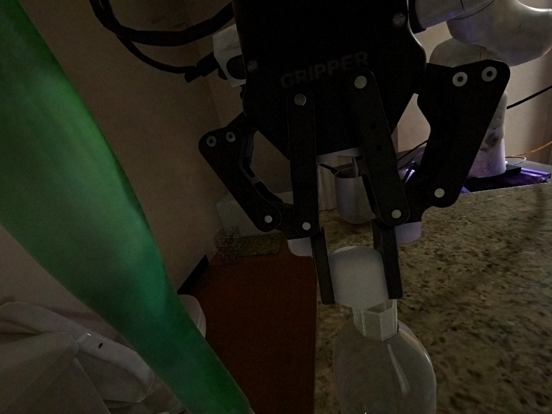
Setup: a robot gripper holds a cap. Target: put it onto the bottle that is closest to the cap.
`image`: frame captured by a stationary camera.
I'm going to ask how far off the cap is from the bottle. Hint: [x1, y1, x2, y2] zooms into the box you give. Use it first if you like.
[270, 220, 410, 360]
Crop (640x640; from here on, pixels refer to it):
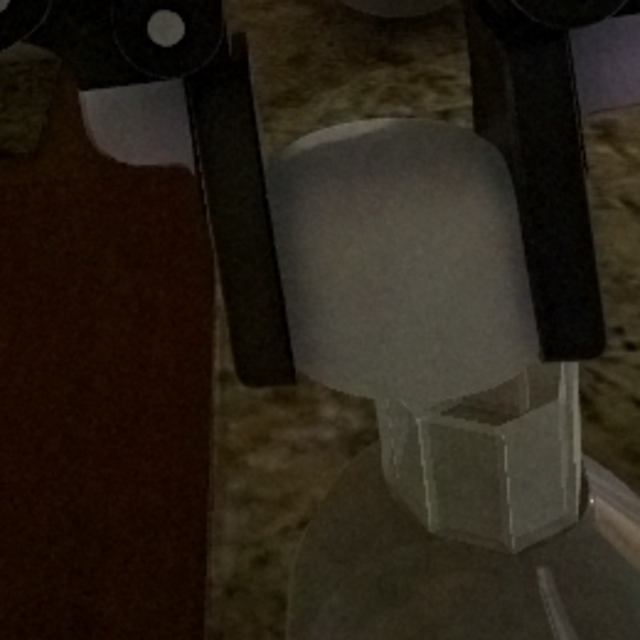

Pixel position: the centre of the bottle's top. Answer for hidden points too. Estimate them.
(471, 357)

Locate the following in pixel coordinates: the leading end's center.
(407, 335)

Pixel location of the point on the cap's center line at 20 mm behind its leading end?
(382, 171)

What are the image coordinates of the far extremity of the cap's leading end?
(405, 279)

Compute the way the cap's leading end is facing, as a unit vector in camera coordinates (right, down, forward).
[0.18, 0.98, 0.11]

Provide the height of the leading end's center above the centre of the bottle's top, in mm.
6 mm

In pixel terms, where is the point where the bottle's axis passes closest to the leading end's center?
(468, 320)

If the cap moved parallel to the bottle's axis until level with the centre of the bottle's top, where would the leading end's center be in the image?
(411, 371)

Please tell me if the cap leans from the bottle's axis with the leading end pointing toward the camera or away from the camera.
Toward

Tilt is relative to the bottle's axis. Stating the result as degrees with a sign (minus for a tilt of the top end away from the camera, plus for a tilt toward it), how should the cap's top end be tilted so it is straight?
+15°

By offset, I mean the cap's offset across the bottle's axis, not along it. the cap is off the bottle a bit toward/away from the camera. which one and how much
toward, 2 mm

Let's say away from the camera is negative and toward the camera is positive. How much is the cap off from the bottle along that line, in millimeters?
+2 mm

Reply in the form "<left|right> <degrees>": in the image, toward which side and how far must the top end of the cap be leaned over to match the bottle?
right 2

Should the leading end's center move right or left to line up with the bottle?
Right

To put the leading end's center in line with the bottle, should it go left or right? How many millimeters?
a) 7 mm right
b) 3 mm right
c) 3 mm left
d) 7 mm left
a

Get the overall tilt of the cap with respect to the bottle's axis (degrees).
16°
